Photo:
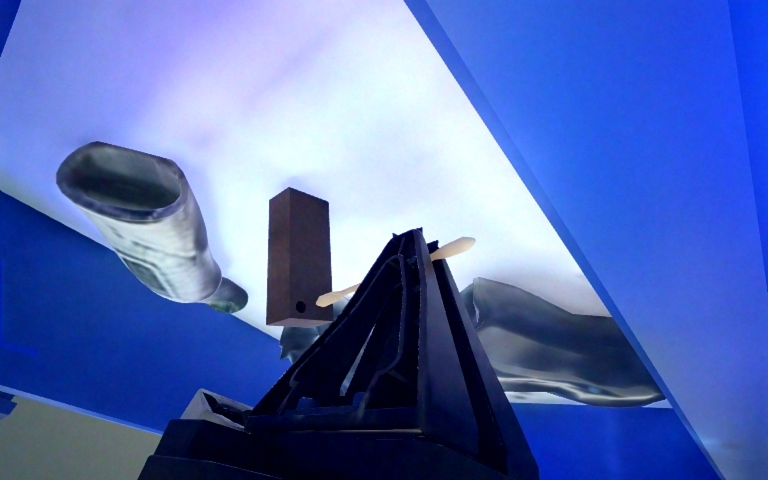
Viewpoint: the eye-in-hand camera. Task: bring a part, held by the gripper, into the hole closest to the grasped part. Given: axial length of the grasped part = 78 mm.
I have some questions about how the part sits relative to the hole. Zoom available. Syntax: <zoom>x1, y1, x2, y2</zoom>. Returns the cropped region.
<zoom>260, 240, 370, 350</zoom>
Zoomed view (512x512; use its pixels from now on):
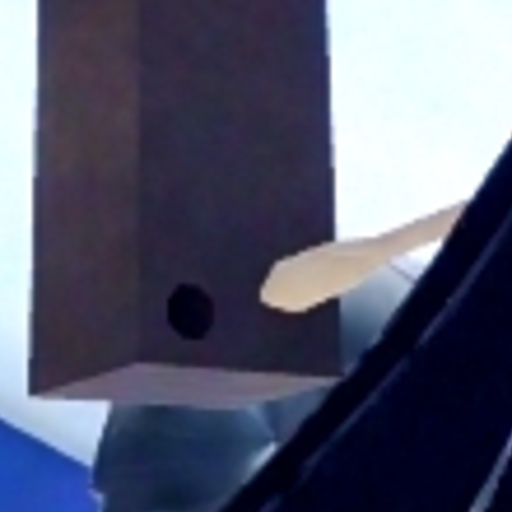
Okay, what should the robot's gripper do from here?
Swing the part's tail end 2.8 deg down in the image and 2.2 deg closer to the camera, pivoting on its leading end. Shift the part 0.7 mm up in the image and 2.1 mm farther from the camera. Then slide it straight in.
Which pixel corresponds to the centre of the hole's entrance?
[190, 312]
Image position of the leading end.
[266, 295]
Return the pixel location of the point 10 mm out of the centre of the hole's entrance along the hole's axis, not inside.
[253, 291]
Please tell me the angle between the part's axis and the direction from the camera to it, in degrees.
42.8
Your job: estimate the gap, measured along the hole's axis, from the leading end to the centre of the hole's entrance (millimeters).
14.1
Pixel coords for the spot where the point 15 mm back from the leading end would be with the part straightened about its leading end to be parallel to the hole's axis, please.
[373, 260]
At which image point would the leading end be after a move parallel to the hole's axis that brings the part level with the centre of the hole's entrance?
[176, 324]
